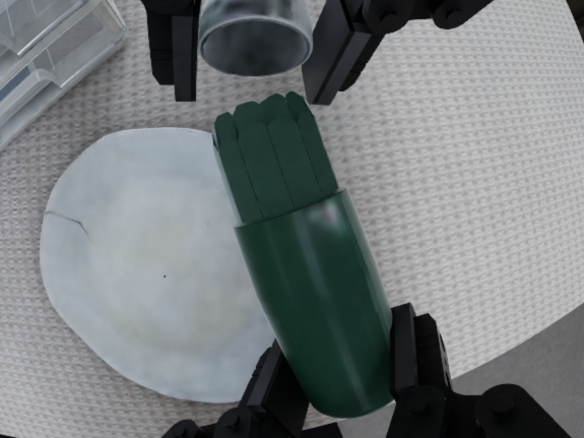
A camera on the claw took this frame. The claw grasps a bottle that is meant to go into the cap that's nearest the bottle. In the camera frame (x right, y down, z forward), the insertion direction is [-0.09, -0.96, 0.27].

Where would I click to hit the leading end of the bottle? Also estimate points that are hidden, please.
[256, 109]

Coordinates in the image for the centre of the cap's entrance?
[255, 51]

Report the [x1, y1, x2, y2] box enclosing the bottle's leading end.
[210, 90, 302, 126]

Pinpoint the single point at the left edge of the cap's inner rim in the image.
[203, 53]

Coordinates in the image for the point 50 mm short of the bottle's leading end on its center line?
[310, 262]

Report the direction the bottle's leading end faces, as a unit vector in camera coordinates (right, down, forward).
[-0.33, -0.94, 0.04]

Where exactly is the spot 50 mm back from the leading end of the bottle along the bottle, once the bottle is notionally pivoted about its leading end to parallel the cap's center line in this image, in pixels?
[266, 276]

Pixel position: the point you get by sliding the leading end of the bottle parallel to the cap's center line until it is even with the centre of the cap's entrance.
[256, 51]

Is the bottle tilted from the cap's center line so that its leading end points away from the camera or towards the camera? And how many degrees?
towards, 10°

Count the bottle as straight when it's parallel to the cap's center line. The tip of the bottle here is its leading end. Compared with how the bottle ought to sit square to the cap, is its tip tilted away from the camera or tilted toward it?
Toward it
